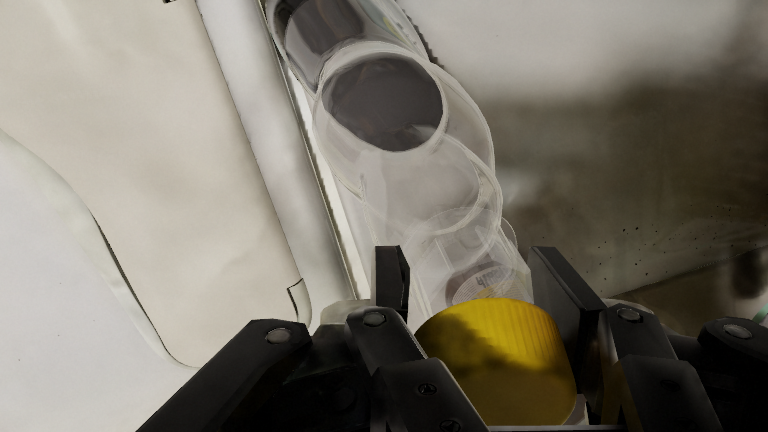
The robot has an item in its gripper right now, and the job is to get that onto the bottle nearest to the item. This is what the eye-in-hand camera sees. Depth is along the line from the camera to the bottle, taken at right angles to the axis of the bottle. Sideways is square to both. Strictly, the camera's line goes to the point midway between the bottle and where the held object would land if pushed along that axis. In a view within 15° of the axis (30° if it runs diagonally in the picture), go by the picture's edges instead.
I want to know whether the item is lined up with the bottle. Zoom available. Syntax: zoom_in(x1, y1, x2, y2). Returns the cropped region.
zoom_in(340, 132, 640, 432)
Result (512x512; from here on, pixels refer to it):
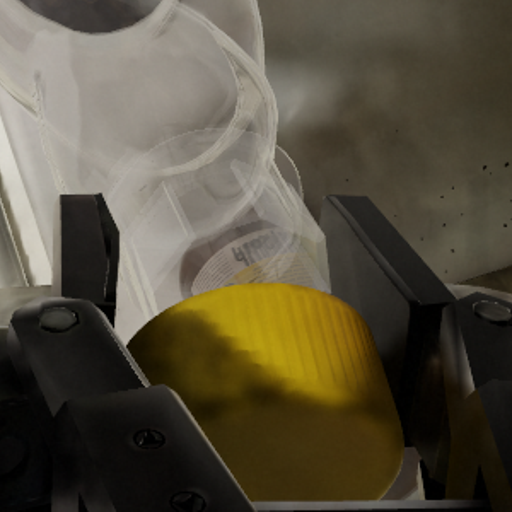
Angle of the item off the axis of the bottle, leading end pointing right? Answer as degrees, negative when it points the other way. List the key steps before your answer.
Leading end at [244, 368]
10 mm back along its center line: [257, 431]
If it were straight, that would be at [270, 424]
The difference has a component of 14.6 px left
At about 7.9 px/mm, that's 14.6 / 7.9 = 1.8 mm
Its back end leans asin(1.8 / 10) = 10° that way, so its leading end points right
Final answer: 10
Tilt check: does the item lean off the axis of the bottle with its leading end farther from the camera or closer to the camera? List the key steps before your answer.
Leading end at [244, 368]
10 mm back along its center line: [257, 431]
If it were straight, that would be at [270, 424]
The difference has a component of 2.4 px farther from the camera
At about 5.08 px/mm, that's 2.4 / 5.08 = 0.5 mm
Its back end leans asin(0.5 / 10) = 3° that way, so its leading end points closer to the camera
Final answer: closer
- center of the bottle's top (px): [239, 293]
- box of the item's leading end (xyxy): [115, 280, 374, 444]
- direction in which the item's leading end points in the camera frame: [-0.05, -0.64, 0.77]
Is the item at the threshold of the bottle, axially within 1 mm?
no
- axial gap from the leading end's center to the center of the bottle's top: 14.0 mm
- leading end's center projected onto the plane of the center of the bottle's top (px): [212, 300]
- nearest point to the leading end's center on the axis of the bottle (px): [273, 360]
